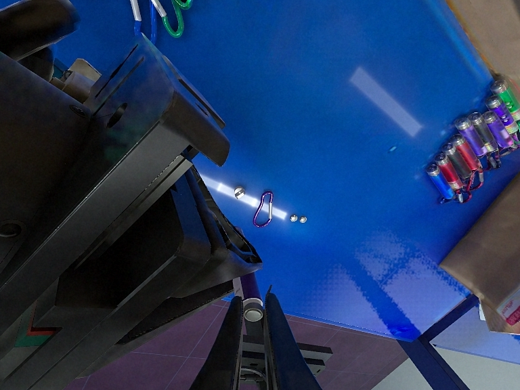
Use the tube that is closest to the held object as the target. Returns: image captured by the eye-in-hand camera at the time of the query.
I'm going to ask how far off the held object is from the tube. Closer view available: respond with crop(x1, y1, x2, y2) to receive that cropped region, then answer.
crop(200, 250, 300, 350)
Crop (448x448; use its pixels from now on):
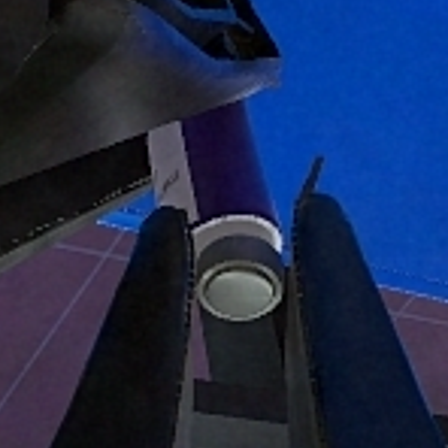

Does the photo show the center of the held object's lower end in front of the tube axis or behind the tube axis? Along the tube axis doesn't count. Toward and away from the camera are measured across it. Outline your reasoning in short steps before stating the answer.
Leading end at [239, 264], tube at [226, 254]
Gap along the axis ≈ 5.9 mm
Pushed straight in, it lands at [229, 214]
Its miss has a component of 38.1 px toward the viewer
Scale that way ≈ 6.14 px/mm
Offset = 38.1 / 6.14 = 6.2 mm
=> in front

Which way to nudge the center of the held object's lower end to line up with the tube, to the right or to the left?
left

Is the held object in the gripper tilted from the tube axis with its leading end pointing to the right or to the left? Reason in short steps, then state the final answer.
Leading end at [239, 264]
10 mm back along its center line: [238, 359]
If it were straight, that would be at [260, 362]
The difference has a component of 21.5 px to the left
At about 11.14 px/mm, that's 21.5 / 11.14 = 1.9 mm
Its tail end leans asin(1.9 / 10) = 11° that way, so its leading end points to the right
=> right

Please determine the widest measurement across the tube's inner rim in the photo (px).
100

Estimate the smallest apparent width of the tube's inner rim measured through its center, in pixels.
64
